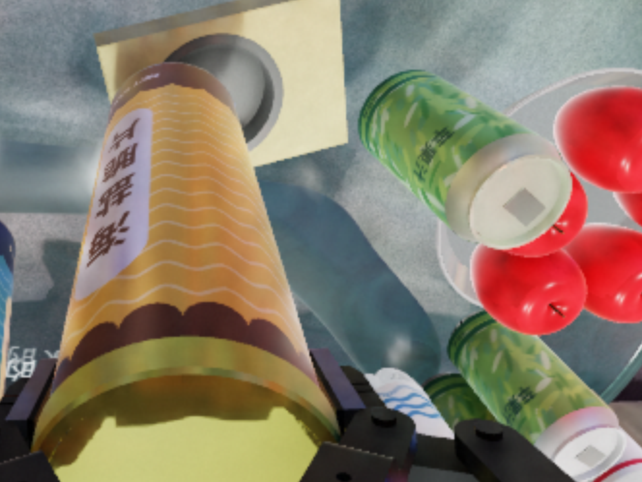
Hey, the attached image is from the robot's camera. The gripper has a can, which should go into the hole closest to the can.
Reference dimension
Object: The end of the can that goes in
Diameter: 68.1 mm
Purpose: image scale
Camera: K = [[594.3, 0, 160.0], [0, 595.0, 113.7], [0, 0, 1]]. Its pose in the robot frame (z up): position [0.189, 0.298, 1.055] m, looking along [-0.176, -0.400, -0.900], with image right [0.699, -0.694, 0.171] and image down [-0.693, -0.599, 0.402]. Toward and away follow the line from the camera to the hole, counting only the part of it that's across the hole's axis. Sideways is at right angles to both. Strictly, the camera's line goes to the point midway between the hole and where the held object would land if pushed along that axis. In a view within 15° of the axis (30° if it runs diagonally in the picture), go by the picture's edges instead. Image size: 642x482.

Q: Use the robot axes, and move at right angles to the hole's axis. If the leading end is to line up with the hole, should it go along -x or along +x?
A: +x
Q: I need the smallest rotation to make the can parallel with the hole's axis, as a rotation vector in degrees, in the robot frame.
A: [8, 6, 0]
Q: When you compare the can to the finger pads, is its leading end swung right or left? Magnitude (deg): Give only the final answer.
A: left, 1°
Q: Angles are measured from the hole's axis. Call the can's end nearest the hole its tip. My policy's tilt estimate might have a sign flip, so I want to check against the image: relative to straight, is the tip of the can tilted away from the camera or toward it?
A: The tip is tilted away from the camera.
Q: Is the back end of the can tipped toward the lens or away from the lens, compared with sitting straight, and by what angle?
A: Toward the lens, 6°
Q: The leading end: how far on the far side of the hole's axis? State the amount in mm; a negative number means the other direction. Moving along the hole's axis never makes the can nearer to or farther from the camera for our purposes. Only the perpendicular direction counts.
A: -18
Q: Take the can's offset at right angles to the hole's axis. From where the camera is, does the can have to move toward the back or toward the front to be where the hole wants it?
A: back
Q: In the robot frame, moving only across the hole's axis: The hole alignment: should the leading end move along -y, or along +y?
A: -y
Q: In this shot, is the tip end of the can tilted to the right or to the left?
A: It's tilted to the right.
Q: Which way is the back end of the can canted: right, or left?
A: It's canted left.
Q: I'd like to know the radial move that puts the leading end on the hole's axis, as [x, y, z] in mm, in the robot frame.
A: [20.3, -24.8, 0.0]
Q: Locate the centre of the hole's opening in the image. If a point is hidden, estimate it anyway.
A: (216, 102)
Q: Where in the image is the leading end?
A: (172, 122)
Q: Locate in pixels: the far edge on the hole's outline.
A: (240, 147)
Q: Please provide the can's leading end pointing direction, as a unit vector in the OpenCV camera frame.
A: [0.00, -0.39, 0.92]
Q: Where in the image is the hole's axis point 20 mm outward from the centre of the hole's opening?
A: (225, 116)
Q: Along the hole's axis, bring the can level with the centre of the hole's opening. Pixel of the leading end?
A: (162, 100)
